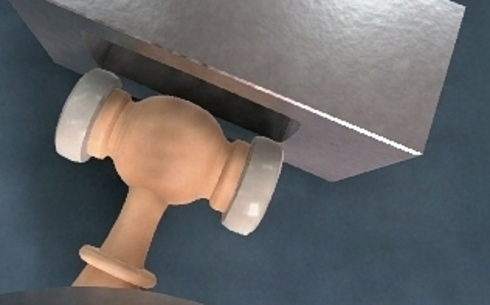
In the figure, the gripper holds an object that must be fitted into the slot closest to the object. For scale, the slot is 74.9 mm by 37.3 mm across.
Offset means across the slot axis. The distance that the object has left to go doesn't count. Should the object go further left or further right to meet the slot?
left

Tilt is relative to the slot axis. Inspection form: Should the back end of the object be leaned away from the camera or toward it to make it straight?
The back end should be leaned 3° away from the camera.

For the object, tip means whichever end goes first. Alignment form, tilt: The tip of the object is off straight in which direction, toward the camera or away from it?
The tip is off straight by 3° away from the camera.

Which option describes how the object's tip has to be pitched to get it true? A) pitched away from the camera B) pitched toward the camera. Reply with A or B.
B

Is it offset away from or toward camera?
Away
